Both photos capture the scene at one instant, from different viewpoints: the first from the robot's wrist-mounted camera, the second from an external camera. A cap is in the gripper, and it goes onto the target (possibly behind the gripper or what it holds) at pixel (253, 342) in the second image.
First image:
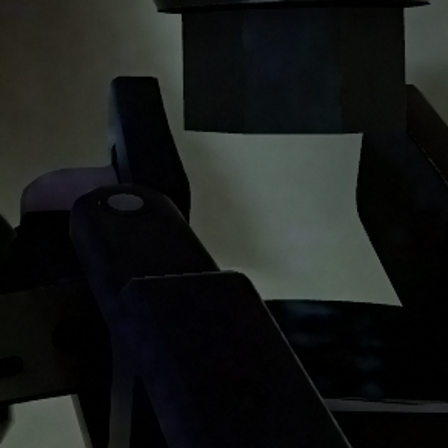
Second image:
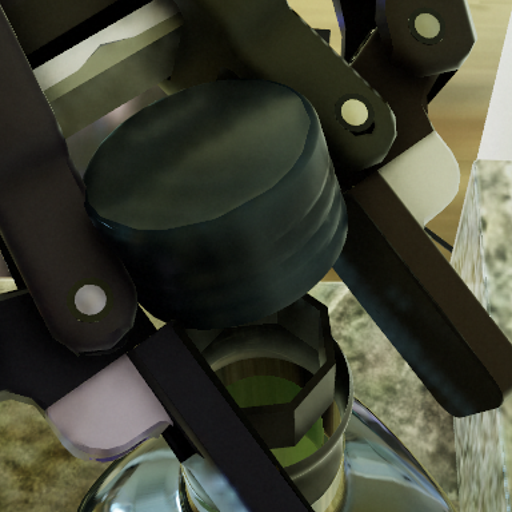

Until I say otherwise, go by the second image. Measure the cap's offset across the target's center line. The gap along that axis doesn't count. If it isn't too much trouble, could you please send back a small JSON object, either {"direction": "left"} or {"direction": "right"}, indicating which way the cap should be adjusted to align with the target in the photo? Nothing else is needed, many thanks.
{"direction": "right"}
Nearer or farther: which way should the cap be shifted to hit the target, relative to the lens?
Nearer
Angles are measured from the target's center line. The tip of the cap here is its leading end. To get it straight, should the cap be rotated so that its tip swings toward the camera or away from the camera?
Away from the camera
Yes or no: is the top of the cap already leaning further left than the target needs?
yes
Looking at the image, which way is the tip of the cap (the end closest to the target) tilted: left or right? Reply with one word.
right
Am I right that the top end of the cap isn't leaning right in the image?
Yes
